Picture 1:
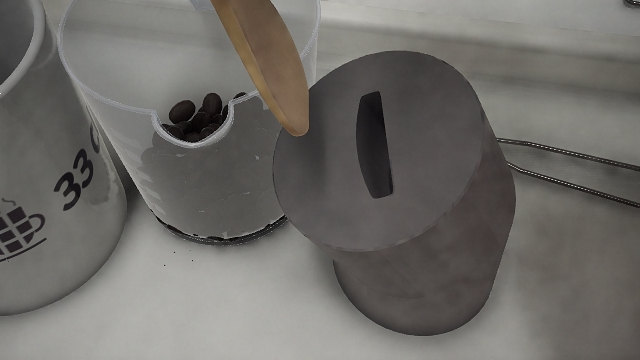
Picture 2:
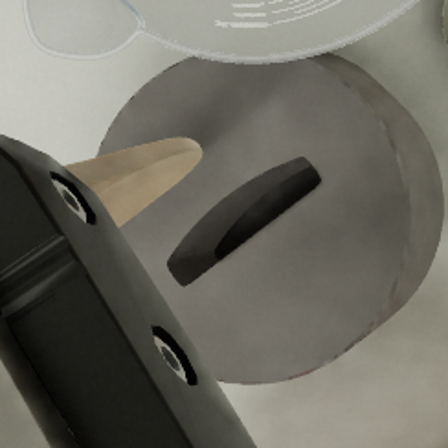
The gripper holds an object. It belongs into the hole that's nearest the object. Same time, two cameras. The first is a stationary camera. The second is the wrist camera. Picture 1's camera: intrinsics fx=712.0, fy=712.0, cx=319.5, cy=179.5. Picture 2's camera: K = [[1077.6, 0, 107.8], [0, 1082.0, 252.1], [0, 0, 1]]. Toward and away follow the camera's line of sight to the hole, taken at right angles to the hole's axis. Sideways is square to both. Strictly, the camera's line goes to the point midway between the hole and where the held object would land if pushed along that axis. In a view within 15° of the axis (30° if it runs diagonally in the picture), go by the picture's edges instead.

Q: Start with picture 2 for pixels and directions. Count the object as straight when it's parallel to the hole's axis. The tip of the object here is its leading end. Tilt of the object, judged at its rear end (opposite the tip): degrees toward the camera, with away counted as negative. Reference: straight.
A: 7°
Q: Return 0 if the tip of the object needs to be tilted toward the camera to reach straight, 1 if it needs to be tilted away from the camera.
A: 0
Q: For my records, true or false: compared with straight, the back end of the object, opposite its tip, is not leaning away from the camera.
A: True
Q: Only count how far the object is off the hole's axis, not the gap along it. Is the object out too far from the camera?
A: Yes
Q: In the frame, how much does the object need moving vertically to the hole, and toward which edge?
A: 5.6 mm, toward the bottom edge
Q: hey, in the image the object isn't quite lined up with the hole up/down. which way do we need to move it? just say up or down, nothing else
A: down
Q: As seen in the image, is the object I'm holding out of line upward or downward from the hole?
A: upward
